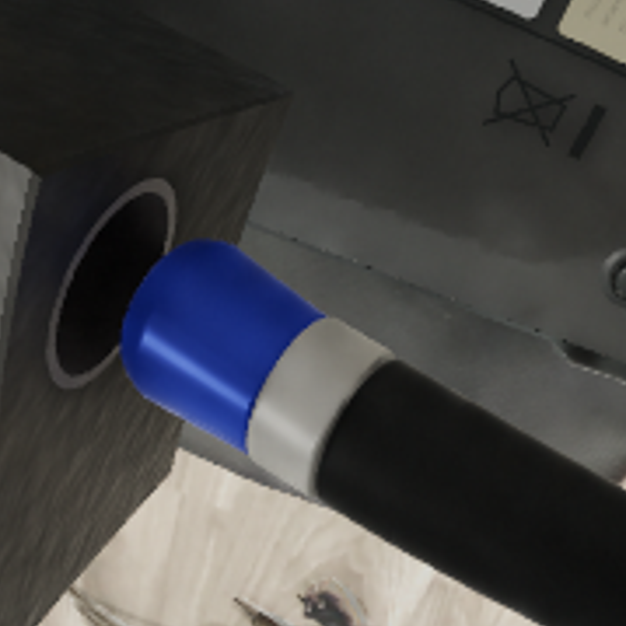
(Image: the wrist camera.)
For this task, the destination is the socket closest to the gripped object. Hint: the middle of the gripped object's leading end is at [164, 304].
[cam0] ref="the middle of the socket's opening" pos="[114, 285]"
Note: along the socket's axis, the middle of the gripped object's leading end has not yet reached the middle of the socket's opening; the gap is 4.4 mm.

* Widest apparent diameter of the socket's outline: 202 px
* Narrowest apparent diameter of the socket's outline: 75 px
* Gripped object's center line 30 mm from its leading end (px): [537, 532]
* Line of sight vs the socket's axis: 67°
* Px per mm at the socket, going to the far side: 5.4
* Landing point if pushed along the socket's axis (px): [115, 275]
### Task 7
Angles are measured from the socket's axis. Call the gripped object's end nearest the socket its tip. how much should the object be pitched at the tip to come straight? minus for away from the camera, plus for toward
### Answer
+8°
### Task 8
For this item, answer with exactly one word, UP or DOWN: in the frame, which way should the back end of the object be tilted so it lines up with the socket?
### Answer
UP
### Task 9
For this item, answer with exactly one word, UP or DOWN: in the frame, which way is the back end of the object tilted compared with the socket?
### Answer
DOWN
